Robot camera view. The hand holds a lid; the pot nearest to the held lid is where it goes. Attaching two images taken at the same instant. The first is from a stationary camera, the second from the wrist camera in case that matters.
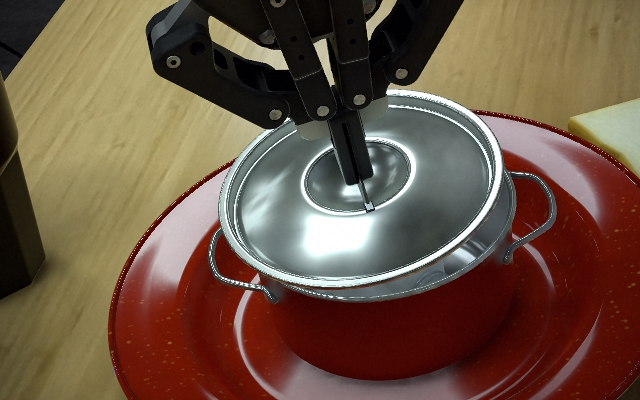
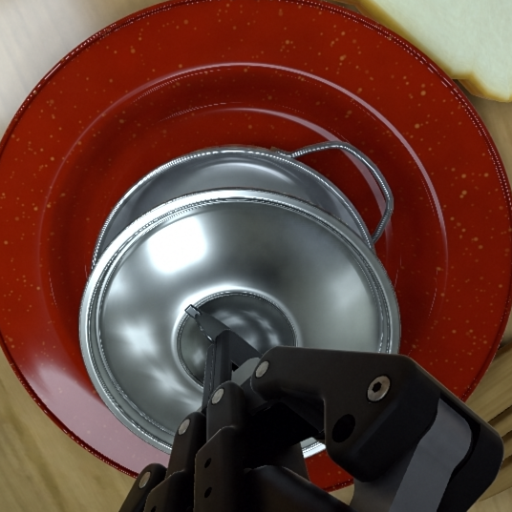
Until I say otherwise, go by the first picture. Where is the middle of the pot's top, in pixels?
(376,205)
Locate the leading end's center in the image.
(361,190)
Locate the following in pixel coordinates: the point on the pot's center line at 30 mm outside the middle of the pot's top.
(367,150)
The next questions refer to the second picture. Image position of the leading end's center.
(236,333)
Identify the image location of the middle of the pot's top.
(232,292)
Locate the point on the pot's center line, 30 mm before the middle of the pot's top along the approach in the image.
(231,323)
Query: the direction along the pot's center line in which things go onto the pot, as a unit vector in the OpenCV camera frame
[0.06, -0.23, 0.97]
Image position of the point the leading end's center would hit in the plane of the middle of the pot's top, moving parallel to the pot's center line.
(237,316)
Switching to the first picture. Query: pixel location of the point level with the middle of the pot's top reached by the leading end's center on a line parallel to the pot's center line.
(366,220)
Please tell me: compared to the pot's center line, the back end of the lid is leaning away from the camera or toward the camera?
toward
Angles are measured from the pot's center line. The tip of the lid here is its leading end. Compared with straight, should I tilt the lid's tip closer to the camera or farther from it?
Closer to the camera.
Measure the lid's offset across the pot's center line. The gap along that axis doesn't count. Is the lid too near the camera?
Yes
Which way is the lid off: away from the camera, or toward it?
toward
